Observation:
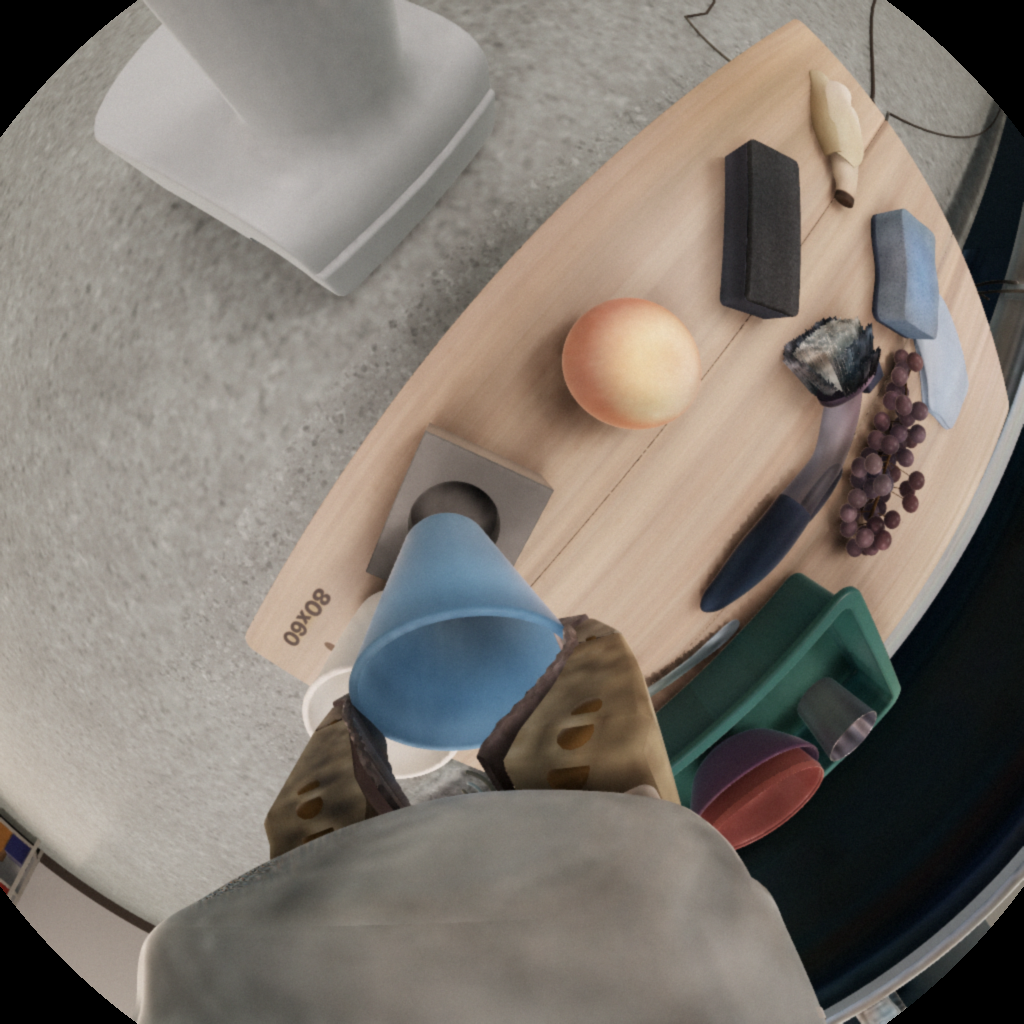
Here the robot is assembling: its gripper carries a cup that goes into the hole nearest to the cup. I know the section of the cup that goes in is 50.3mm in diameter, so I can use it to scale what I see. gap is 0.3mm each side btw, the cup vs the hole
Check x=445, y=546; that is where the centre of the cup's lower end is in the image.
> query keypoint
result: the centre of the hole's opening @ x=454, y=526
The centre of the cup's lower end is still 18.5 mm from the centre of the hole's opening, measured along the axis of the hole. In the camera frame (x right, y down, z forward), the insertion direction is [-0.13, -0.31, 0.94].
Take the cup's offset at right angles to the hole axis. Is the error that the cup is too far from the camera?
Yes
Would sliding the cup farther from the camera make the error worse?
Yes
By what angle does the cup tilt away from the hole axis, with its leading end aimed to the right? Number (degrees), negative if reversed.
-6
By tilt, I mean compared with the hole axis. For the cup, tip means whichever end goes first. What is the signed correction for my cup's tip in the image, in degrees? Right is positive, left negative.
6°
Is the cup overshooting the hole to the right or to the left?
left
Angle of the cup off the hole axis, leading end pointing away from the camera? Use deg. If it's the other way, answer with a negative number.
-13
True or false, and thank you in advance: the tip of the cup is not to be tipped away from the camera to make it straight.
False
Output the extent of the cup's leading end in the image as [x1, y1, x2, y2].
[404, 511, 485, 577]
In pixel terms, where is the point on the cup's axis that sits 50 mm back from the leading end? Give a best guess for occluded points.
x=455, y=614
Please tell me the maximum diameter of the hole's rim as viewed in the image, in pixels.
92 px
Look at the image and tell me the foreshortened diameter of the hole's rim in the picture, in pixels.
87 px
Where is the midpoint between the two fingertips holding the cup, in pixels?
x=469, y=671
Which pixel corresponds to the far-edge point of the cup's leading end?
x=444, y=578
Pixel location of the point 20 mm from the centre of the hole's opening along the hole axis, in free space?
x=454, y=539
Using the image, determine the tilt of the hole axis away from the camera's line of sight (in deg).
20°
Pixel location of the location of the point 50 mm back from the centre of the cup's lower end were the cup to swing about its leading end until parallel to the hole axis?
x=443, y=592
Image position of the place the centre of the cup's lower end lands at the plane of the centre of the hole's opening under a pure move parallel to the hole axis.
x=445, y=533
